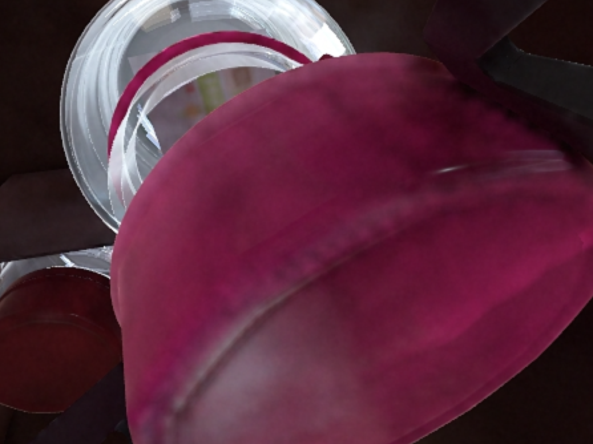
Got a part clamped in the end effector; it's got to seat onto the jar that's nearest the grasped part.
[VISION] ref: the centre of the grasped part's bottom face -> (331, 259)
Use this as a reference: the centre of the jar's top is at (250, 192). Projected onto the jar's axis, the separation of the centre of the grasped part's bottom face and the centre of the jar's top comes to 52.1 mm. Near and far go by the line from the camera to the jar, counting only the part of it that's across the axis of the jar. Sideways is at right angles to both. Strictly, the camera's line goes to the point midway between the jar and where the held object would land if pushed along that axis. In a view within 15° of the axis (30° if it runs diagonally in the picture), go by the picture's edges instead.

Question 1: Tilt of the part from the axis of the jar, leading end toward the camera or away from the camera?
Toward
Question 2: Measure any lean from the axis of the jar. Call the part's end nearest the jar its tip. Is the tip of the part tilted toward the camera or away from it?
toward
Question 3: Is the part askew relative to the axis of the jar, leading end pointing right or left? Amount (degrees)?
1.3° left
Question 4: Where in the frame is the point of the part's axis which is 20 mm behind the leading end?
(366, 316)
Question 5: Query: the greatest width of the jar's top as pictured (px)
264
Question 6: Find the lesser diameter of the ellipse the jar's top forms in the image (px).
243
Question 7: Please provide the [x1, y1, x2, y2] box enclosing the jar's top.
[108, 52, 370, 297]
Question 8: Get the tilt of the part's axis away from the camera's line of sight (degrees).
52.7
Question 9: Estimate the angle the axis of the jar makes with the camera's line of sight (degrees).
23.9
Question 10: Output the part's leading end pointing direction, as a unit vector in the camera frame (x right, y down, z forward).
[-0.36, -0.62, 0.70]
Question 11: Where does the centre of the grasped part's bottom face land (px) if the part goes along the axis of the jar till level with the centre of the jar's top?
(288, 188)
